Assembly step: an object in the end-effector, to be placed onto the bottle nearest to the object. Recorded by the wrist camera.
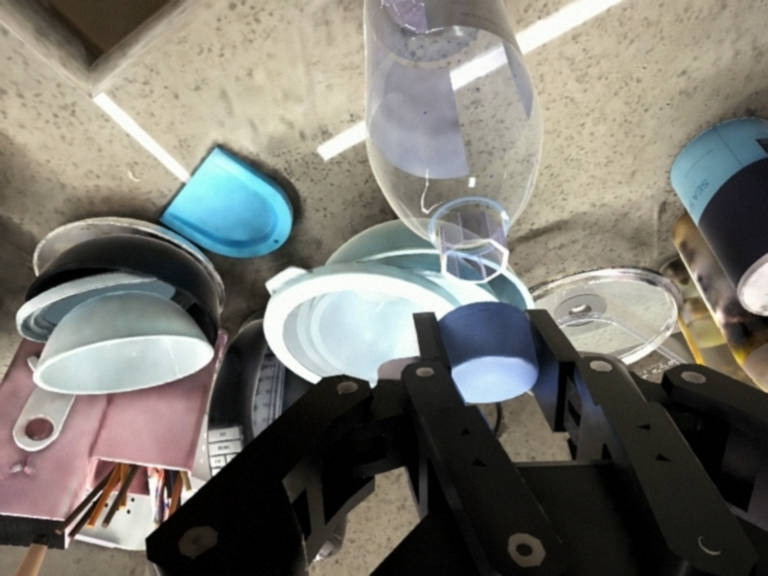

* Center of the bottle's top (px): (474, 262)
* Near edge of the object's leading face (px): (475, 301)
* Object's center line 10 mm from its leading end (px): (485, 356)
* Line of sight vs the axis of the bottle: 48°
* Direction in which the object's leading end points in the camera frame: [-0.02, -0.77, 0.63]
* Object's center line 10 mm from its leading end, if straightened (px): (485, 356)
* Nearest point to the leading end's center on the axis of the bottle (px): (486, 331)
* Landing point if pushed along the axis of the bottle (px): (469, 260)

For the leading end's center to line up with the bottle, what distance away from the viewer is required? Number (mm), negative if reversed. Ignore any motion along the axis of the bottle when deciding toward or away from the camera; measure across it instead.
1.6

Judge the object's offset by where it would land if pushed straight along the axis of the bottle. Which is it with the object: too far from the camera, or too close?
Too close to the camera, 1.6 mm.
